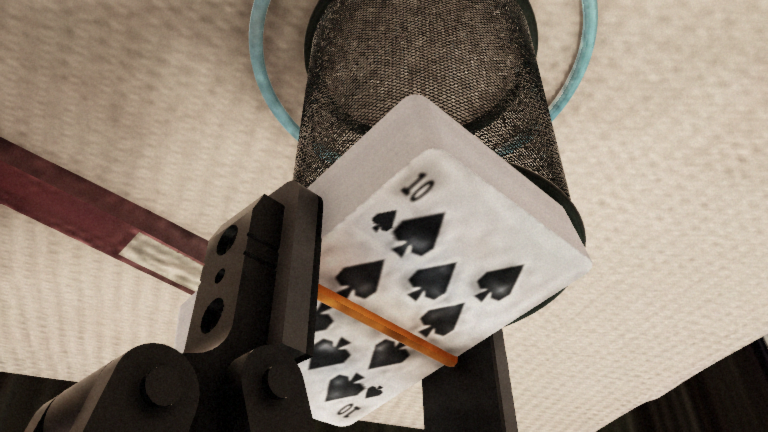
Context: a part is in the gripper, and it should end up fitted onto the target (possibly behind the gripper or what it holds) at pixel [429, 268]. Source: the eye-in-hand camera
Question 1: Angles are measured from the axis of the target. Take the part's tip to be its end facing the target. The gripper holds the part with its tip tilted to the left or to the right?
The tip is tilted to the left.
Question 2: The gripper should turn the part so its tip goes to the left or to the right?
So the tip goes to the right.
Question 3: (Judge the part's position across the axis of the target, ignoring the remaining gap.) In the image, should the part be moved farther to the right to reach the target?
Yes
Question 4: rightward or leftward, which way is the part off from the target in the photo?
leftward
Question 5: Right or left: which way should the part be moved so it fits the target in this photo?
right
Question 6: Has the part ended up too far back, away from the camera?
No
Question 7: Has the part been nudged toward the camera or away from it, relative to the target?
Toward it
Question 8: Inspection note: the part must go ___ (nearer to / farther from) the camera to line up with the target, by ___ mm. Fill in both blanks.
Farther from, 17.3 mm
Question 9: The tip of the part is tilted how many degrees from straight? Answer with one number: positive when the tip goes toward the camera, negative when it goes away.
-6°
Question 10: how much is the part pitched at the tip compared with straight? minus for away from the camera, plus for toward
-6°
